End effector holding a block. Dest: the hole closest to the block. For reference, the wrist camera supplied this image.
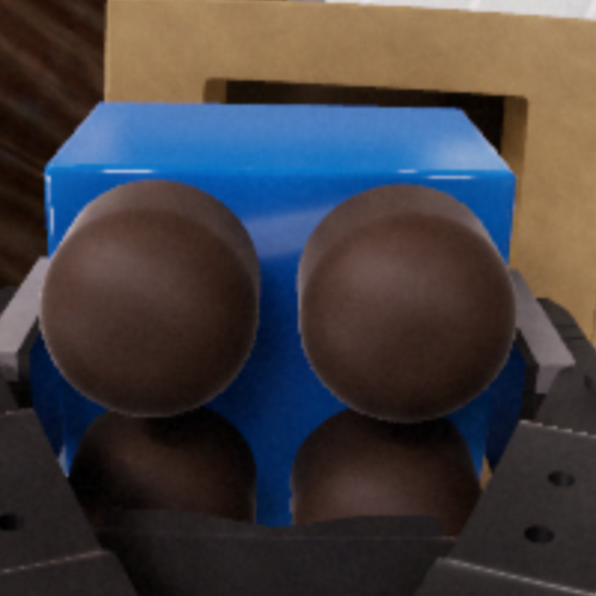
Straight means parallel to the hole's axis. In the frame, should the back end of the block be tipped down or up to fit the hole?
up
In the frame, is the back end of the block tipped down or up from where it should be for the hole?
down
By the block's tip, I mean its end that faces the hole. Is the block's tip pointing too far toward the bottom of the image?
No
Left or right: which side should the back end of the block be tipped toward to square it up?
Left
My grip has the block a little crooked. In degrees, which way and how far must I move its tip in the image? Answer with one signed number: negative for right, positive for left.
-5°
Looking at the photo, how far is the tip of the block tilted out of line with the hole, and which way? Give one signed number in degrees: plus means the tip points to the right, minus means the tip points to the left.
-5°
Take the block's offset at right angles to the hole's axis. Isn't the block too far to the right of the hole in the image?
No
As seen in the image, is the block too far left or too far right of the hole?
Too far left
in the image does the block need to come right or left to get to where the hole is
right
